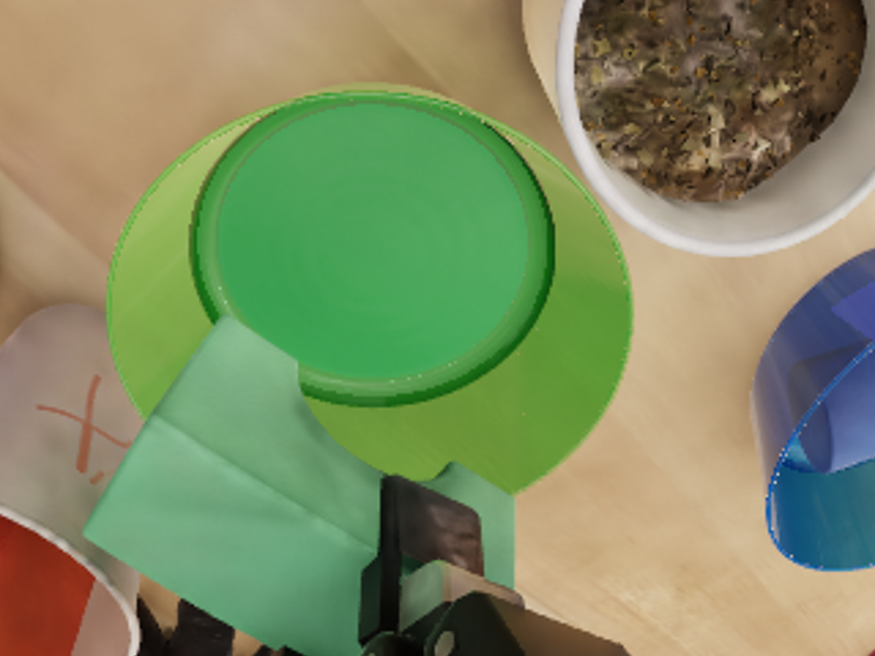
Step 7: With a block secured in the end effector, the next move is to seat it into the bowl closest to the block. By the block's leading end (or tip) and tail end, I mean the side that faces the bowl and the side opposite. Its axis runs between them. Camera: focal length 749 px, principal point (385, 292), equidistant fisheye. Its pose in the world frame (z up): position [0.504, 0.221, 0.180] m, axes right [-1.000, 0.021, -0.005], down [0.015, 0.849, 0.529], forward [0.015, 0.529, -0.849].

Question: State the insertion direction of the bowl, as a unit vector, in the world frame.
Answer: [0.00, 0.00, -1.00]

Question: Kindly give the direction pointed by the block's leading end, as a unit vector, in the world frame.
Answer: [-0.12, 0.12, -0.99]

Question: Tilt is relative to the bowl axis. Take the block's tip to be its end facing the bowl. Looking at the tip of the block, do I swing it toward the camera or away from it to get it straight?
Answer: Toward

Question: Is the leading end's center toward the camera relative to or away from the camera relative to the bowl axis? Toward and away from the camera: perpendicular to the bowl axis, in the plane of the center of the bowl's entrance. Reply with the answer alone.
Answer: Away

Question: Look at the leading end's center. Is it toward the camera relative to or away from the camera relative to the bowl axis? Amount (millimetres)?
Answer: Away, 18.0 mm

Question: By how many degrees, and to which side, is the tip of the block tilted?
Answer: 8° to the right

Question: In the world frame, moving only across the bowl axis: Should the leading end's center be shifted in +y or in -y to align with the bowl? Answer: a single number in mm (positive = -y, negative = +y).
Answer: 17.2

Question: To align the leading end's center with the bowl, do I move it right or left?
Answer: Right

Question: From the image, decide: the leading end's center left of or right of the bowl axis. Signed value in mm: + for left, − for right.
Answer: 6.4

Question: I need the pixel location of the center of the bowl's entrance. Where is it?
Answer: (367, 356)

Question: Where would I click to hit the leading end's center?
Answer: (331, 463)

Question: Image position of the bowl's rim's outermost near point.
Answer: (389, 98)

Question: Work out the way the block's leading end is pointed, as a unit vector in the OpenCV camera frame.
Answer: [0.13, -0.42, 0.90]

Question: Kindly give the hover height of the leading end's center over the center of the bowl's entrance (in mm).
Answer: 16.0 mm

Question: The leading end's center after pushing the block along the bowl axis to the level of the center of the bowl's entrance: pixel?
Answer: (335, 415)

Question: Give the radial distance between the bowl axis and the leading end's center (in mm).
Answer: 19.1 mm
